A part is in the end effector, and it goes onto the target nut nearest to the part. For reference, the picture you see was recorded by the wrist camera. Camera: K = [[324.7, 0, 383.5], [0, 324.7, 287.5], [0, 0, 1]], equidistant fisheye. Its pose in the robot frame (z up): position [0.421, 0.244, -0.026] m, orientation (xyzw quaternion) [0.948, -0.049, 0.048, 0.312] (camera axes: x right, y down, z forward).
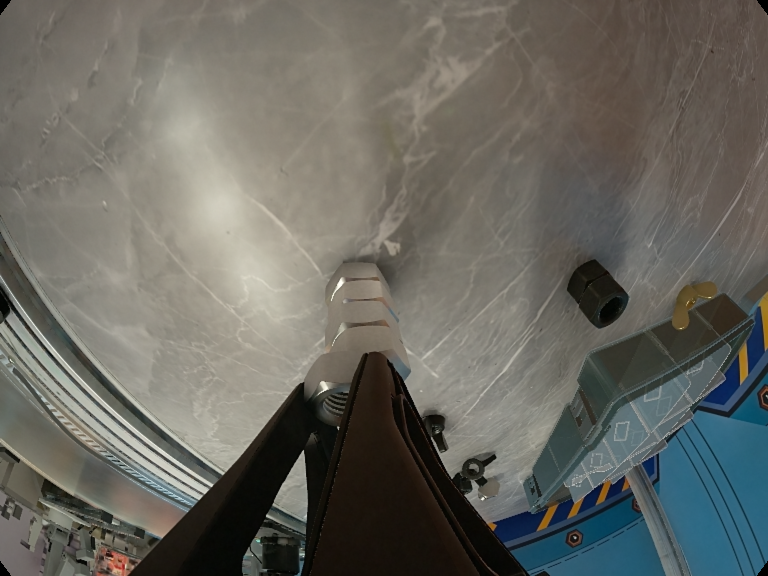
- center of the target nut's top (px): (369, 378)
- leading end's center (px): (347, 375)
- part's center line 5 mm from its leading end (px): (348, 388)
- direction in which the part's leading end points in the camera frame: [-0.12, -0.59, 0.80]
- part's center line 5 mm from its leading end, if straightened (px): (348, 388)
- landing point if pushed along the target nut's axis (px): (347, 372)
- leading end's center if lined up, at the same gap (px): (370, 381)
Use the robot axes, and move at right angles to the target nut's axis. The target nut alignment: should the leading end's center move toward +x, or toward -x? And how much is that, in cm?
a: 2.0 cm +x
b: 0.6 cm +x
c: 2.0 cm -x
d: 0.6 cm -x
b
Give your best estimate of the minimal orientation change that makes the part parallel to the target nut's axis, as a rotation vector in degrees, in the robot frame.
[-1, 0, 0]
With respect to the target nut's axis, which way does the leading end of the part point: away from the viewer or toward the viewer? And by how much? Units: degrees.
toward, 1 degree
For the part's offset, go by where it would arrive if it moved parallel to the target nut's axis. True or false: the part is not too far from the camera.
True
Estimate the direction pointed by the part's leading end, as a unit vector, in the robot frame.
[0.01, 0.01, -1.00]
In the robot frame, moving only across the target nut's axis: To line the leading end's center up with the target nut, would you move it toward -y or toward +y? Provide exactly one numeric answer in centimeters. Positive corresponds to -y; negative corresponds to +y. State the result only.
0.4
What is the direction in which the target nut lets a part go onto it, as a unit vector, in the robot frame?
[0.00, 0.00, -1.00]
